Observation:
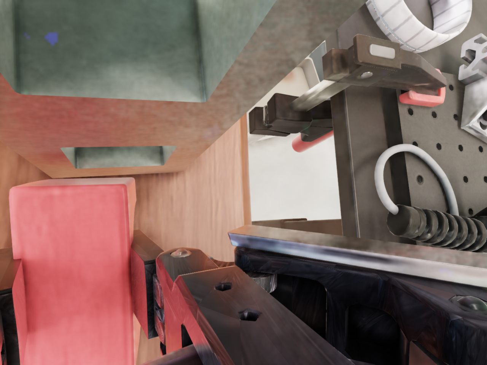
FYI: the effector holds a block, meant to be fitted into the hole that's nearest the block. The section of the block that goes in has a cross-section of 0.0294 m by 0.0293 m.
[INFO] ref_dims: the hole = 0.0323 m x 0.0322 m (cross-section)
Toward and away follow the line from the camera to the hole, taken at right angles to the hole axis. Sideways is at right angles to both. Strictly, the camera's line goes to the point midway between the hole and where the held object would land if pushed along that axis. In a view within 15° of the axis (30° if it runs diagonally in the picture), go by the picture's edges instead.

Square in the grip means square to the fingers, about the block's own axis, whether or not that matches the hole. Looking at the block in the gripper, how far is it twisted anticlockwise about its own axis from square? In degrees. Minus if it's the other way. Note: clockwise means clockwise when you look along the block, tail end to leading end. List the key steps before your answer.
Across its leading end, its midline runs from (30, 181) to (131, 179)
Square in the fingers, that would run from (26, 182) to (131, 178)
So it's rolled about 17° anticlockwise
So: 17
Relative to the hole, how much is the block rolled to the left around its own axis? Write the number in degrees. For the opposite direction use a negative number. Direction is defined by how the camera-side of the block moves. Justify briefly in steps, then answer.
Across its leading end, its midline runs from (30, 181) to (131, 179)
Matched to the hole, that would run from (27, 182) to (132, 178)
So it's rolled about 8° to the left
So: 8
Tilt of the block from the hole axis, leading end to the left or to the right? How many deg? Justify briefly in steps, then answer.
Leading end at (83, 180)
50 mm back along its center line: (91, 330)
If it were straight, that would be at (92, 344)
The difference has a component of 1.9 px to the left
At about 3.65 px/mm, that's 1.9 / 3.65 = 0.5 mm
Its tail end leans asin(0.5 / 50) = 1° that way, so its leading end points to the right
So: 1 degree right
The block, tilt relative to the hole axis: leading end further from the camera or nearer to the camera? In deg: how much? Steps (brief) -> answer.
If it were straight, the block would be seen about 81° from end-on
It's seen about 94° from end-on
Its tail end leans 94 - 81 = 13° further from the camera, so its leading end points nearer to the camera
So: 13 degrees nearer
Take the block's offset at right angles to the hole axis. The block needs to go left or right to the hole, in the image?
Right
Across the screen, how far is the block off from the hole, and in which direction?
12.1 mm to the left
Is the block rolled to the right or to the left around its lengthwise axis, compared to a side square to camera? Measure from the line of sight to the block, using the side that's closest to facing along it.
Left
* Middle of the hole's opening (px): (122, 158)
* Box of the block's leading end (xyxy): [5, 176, 135, 186]
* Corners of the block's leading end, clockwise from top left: (5, 186), (47, 178), (135, 176), (126, 182)
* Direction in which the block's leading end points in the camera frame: [-0.01, -1.00, -0.09]
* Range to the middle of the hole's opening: 11.0 cm
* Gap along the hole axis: 7.4 mm
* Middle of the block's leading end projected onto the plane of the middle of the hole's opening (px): (81, 157)
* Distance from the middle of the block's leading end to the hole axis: 12.3 mm
